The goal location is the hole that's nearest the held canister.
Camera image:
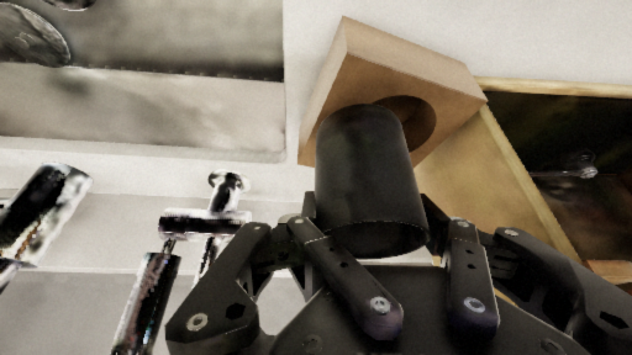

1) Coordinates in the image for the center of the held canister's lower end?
(357, 136)

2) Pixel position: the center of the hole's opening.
(389, 132)

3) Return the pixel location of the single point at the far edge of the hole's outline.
(392, 158)

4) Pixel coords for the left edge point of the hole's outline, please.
(347, 141)

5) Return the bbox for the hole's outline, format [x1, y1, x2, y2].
[346, 95, 436, 159]

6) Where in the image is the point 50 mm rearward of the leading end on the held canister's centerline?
(364, 193)

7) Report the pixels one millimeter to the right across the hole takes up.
1.4

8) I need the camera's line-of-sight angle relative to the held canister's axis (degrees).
47°

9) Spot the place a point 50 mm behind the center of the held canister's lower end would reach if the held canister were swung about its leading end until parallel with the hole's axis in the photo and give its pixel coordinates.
(365, 192)

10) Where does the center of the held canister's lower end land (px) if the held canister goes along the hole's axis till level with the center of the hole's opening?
(357, 134)

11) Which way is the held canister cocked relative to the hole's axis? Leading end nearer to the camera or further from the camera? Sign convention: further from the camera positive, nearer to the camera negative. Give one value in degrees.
-1

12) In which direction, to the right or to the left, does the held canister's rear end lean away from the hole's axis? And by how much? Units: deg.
Left, 1°
